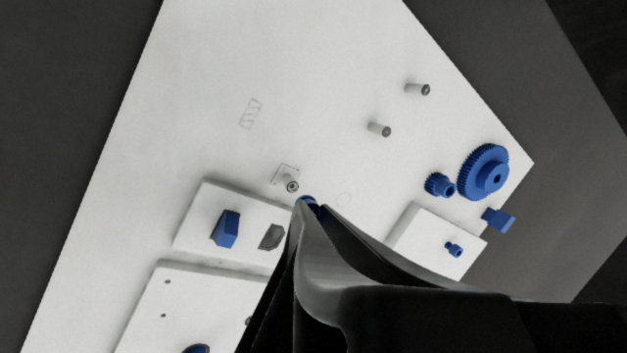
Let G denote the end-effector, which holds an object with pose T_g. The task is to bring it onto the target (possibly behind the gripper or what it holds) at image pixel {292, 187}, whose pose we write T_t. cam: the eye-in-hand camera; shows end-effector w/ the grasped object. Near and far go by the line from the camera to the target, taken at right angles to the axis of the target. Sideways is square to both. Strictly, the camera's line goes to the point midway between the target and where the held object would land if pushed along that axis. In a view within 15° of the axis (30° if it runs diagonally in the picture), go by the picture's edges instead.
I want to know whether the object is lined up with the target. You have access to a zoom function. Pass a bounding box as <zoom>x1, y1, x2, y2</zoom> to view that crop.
<zoom>240, 140, 340, 240</zoom>
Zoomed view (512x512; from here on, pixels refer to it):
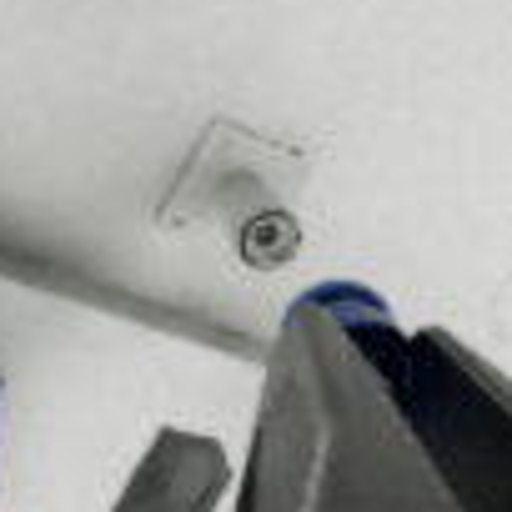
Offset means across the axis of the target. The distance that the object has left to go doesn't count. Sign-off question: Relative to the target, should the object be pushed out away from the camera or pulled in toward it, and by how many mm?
In toward the camera, 6.6 mm
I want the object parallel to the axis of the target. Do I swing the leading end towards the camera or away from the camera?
towards
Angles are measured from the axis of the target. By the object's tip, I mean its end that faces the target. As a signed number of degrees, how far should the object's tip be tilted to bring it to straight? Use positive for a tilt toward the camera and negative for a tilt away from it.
+13°
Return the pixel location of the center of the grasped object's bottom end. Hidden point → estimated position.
(335, 333)
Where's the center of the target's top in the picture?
(271, 241)
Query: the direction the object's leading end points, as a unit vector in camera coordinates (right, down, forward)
[-0.25, -0.22, 0.94]
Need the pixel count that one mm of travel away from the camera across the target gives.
6.6
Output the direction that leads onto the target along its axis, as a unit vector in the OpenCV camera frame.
[-0.37, -0.38, 0.85]
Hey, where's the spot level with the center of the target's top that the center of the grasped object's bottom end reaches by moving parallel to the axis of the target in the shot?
(295, 276)
